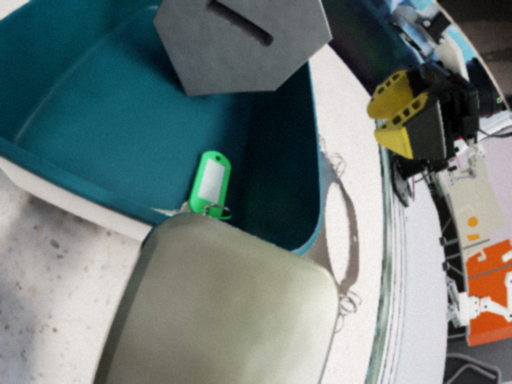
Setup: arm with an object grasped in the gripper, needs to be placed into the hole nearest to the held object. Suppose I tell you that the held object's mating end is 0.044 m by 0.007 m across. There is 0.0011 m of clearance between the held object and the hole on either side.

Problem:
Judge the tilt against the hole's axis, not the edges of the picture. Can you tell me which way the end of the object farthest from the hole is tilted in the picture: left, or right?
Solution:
Left
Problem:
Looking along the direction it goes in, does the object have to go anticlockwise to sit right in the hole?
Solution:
No
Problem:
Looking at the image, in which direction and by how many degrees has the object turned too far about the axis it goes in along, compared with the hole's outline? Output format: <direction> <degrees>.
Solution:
counterclockwise 12
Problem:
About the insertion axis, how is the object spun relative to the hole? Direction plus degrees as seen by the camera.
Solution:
CCW 12°
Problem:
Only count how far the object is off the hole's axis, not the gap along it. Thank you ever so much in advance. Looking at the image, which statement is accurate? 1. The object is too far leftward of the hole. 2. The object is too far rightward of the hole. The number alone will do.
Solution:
2
